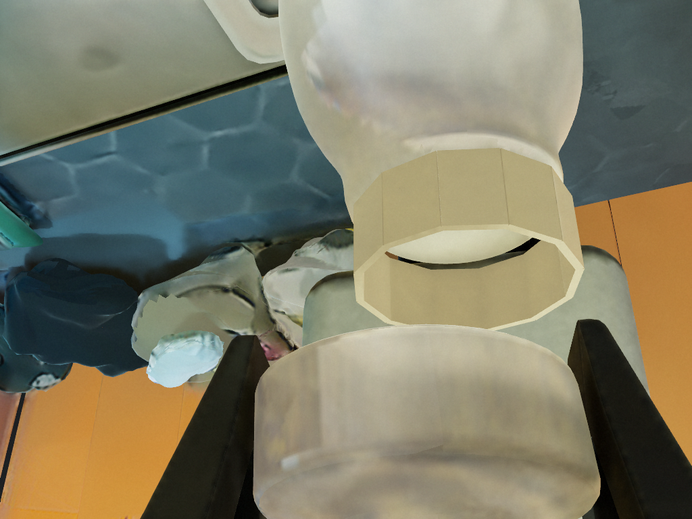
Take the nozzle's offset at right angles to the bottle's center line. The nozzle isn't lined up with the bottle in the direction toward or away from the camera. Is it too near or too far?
Too near
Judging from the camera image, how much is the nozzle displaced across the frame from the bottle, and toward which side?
9.0 mm toward the left
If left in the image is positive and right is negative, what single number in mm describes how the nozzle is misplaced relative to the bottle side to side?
+9.0 mm
